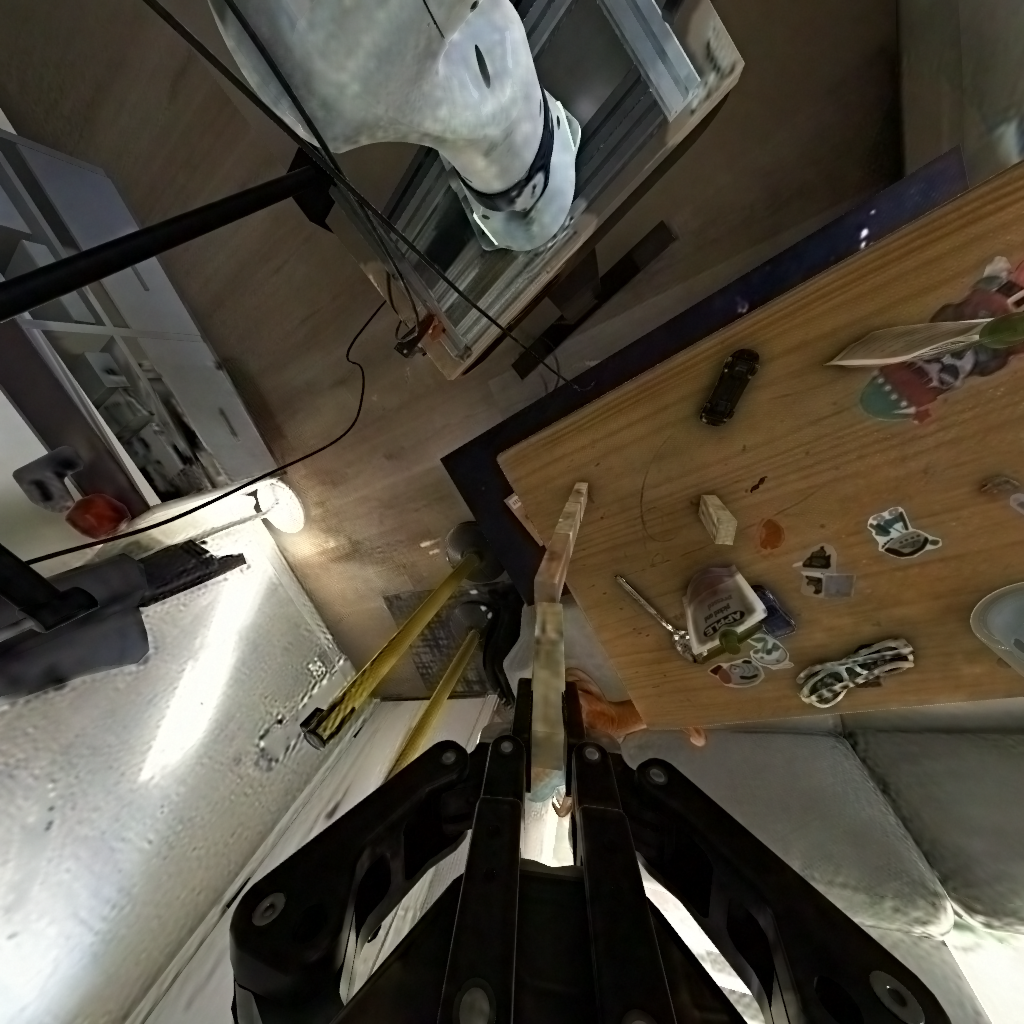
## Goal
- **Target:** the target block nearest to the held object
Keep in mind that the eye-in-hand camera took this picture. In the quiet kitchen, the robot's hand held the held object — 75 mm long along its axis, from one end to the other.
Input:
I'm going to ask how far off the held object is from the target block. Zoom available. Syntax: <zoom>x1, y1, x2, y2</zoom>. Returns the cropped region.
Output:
<zoom>380, 530, 650, 800</zoom>
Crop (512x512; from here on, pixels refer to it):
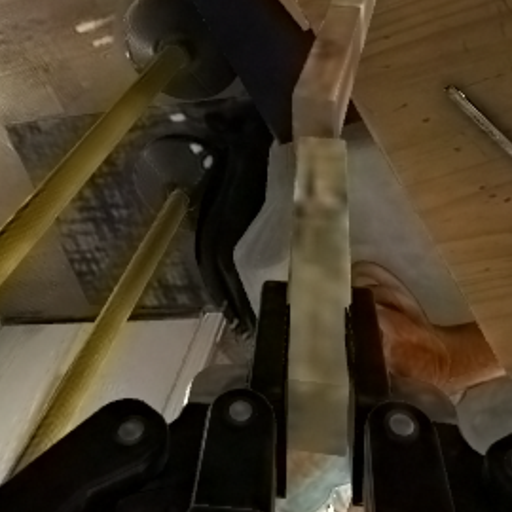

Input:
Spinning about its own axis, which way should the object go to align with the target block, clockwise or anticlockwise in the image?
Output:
It should go anticlockwise.

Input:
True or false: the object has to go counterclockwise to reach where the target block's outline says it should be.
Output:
True.

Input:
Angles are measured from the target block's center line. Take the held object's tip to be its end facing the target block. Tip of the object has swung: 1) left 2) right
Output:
1

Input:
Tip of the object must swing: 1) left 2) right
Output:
2
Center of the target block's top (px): [312, 127]
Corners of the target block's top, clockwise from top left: [291, 94], [334, 100], [334, 160], [292, 154]
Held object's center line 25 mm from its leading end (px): [319, 229]
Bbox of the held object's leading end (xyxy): [295, 135, 345, 199]
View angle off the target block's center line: 38°
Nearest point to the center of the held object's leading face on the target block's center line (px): [301, 163]
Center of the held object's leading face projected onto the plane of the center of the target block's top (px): [330, 132]
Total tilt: 11°
